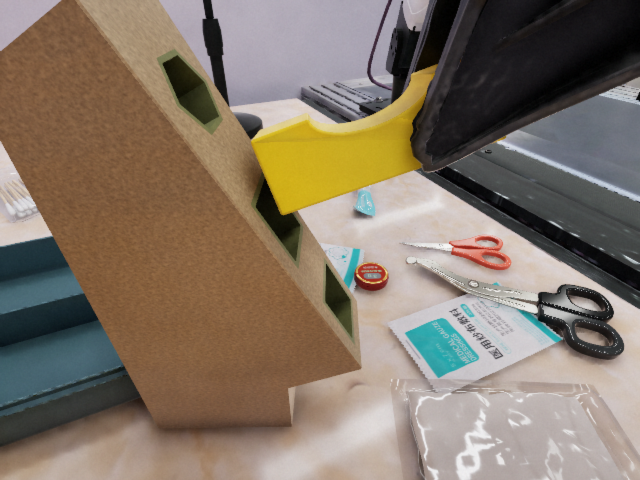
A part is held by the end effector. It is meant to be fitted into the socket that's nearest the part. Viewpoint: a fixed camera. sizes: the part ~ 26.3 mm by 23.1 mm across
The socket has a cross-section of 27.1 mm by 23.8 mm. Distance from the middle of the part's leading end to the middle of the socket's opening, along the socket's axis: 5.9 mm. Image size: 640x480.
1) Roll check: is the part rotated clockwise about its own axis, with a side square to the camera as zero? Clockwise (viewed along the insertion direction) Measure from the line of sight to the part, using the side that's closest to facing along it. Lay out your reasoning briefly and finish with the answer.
Across its leading end, its midline runs from [253, 135] to [283, 205]
Square to the camera, that would run from [255, 134] to [282, 207]
So it's rolled about 11° anticlockwise
So: No
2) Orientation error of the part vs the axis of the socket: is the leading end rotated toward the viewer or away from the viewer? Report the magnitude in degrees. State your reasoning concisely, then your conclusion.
If it were straight, the part would be seen about 69° from end-on
It's seen about 80° from end-on
Its back end leans 80 - 69 = 11° away from the viewer, so its leading end points toward the viewer
So: 11° toward
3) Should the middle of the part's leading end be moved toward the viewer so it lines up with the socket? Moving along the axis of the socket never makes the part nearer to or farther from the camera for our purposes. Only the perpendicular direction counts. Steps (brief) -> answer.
Leading end at [269, 171], socket at [280, 217]
Gap along the axis ≈ 5.9 mm
Pushed straight in, it lands at [255, 178]
Its miss has a component of 6.7 px toward the viewer
Scale that way ≈ 1.05 px/mm
Offset = 6.7 / 1.05 = 6.4 mm
So: No
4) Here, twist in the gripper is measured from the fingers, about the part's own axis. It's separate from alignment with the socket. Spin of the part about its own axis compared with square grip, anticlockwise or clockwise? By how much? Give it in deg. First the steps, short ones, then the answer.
Across its leading end, its midline runs from [253, 135] to [283, 205]
Square in the fingers, that would run from [253, 135] to [283, 205]
So it's rolled about 0°
So: 0°
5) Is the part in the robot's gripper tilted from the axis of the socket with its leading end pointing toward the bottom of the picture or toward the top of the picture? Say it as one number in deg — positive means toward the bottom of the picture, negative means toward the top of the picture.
-5
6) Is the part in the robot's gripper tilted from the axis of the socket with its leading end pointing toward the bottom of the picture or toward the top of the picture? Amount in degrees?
5° up
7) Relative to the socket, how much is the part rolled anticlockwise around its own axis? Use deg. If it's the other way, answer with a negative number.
-10
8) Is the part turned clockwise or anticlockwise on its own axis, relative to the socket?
Clockwise
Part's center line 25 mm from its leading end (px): [336, 147]
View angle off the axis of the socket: 68°
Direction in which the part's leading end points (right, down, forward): [-0.94, 0.32, 0.10]
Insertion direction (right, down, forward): [-0.89, 0.35, 0.30]
